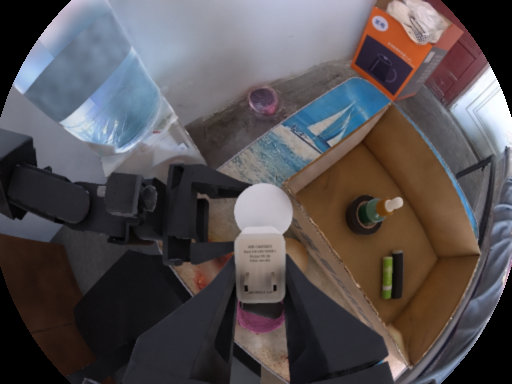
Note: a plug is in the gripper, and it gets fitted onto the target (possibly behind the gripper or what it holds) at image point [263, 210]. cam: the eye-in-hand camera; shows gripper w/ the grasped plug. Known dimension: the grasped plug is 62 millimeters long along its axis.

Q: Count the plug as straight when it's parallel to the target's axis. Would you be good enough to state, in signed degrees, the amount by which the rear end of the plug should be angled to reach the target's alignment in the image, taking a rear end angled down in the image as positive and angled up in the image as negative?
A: -9°
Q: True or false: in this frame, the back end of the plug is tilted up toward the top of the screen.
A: False
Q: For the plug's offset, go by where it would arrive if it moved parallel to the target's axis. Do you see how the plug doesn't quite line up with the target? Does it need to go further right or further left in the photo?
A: It needs to go further right.
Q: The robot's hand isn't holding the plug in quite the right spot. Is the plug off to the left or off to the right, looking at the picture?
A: It's off to the left.
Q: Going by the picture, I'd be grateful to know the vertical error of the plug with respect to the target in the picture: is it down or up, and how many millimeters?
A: Down, 34.0 mm
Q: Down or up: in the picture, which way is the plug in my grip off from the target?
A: down
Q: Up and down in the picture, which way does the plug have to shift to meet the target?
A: Up
